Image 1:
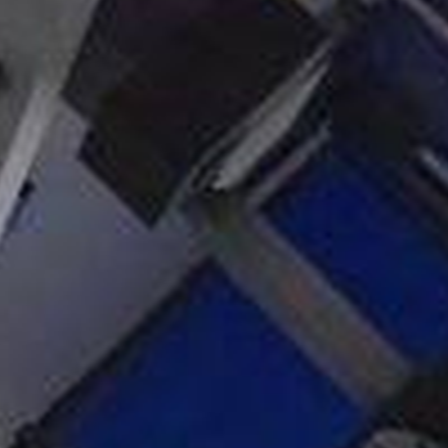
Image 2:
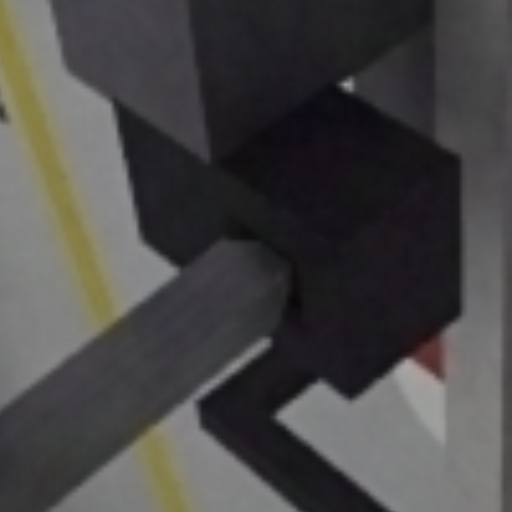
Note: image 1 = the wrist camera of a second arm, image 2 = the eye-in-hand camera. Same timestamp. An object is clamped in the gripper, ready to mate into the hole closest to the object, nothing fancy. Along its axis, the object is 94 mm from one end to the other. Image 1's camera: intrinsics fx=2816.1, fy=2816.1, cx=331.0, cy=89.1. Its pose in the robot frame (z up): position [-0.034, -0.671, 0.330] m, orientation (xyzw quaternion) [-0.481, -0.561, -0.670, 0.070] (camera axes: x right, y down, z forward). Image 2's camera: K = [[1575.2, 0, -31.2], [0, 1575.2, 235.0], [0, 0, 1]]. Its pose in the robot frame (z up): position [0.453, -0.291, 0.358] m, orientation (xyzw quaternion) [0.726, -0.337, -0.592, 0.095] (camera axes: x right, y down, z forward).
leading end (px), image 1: (199, 199)
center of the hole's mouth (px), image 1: (219, 155)
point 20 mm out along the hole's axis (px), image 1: (299, 231)
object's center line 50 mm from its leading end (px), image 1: (393, 393)
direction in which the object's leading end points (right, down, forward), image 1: [-0.71, -0.70, 0.12]
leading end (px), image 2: (274, 263)
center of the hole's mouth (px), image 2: (262, 271)
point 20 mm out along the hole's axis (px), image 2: (139, 361)
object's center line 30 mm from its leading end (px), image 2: (82, 415)
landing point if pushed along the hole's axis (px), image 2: (289, 252)
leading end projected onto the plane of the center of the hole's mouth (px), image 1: (190, 190)
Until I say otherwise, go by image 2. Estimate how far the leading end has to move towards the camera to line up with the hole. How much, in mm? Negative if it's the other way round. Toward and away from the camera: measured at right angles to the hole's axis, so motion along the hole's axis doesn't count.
-9
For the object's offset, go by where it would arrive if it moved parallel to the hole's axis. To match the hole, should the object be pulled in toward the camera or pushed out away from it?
Pushed out
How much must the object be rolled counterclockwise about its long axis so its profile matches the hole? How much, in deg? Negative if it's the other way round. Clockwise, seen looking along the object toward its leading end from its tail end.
5
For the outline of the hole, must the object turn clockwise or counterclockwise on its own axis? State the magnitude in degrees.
counterclockwise, 5°
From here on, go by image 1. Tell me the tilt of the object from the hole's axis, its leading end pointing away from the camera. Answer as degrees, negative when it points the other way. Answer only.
1
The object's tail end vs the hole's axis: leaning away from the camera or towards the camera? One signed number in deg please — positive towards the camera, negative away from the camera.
1
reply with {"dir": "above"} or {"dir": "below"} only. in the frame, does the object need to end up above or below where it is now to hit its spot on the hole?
{"dir": "above"}
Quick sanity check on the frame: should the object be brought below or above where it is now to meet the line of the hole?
Above
